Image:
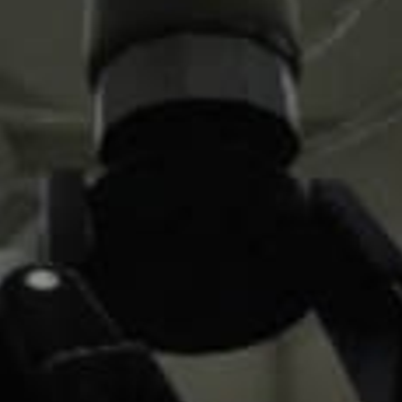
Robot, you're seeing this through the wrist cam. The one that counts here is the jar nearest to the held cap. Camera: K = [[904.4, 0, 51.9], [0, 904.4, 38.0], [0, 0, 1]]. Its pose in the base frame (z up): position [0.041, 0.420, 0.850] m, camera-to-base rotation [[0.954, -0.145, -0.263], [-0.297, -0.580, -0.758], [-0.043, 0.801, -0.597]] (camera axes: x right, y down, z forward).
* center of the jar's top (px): x=197, y=151
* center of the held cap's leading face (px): x=189, y=215
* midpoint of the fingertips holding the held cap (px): x=189, y=227
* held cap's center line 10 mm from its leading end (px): x=195, y=261
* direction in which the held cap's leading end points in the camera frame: [0.01, -0.66, 0.75]
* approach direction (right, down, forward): [0.04, -0.80, 0.60]
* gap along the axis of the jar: 8 mm
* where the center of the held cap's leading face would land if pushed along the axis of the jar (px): x=187, y=177
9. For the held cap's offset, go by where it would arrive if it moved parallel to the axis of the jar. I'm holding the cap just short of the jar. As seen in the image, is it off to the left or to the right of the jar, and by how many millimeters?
To the left, 2 mm
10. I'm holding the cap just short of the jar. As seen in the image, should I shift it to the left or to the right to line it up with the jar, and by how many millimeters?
To the right, 2 mm
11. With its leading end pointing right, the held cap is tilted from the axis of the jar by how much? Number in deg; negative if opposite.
-3
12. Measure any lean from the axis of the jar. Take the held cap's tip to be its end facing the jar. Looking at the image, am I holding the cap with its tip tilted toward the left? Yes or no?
Yes
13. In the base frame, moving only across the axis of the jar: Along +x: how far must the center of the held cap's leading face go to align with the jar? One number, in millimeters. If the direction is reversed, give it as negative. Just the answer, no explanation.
4
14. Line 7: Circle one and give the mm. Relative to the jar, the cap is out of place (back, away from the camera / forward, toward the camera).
Back, away from the camera, 10 mm
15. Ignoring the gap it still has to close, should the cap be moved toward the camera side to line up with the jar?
Yes
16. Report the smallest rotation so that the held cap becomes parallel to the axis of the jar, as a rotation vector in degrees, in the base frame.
[11, -5, 0]
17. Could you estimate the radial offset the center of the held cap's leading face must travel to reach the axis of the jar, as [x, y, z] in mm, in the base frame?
[3.5, 9.5, 0.0]
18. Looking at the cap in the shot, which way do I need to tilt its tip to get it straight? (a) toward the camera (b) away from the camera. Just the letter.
a
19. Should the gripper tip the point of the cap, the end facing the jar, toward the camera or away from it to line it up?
Toward the camera
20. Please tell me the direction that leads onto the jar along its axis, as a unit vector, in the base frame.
[0.00, 0.00, -1.00]
